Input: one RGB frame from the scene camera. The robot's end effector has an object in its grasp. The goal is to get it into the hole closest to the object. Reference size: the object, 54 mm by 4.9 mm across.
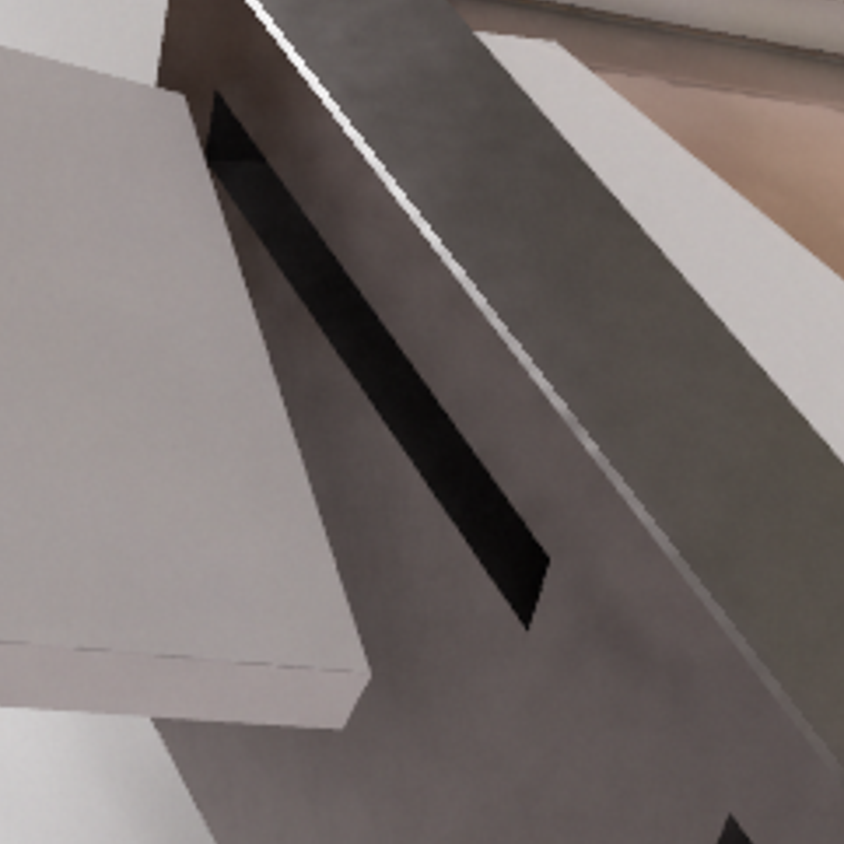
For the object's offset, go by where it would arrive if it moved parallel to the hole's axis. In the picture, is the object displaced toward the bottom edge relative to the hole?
Yes

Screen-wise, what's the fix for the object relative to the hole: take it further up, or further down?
Take it further up on the screen.

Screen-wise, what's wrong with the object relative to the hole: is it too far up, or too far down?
It's too far down on the screen.

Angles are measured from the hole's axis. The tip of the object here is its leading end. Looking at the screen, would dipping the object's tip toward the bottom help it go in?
No

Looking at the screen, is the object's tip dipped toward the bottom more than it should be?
Yes

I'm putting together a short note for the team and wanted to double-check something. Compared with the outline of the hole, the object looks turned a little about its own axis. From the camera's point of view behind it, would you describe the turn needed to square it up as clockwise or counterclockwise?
Counterclockwise

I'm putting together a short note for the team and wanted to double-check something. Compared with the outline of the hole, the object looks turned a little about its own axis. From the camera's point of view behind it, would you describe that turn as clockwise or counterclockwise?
Clockwise

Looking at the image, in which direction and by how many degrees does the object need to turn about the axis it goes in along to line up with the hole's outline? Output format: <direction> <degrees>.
counterclockwise 8

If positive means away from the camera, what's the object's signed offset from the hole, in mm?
-1.7 mm
